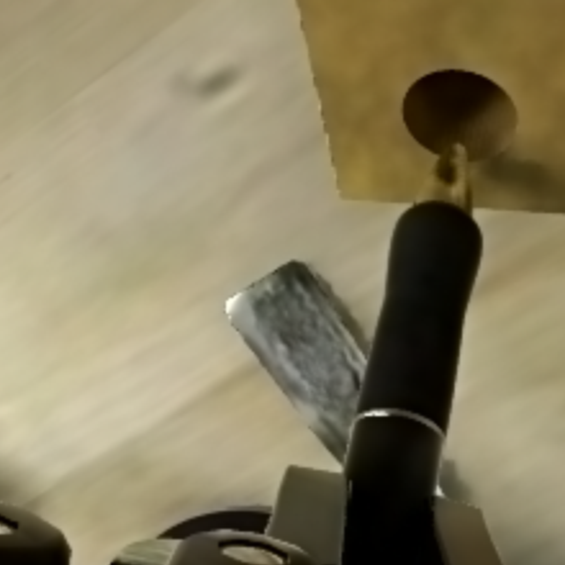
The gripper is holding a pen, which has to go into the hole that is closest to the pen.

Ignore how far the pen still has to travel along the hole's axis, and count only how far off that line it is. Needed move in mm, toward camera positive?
4.9 mm
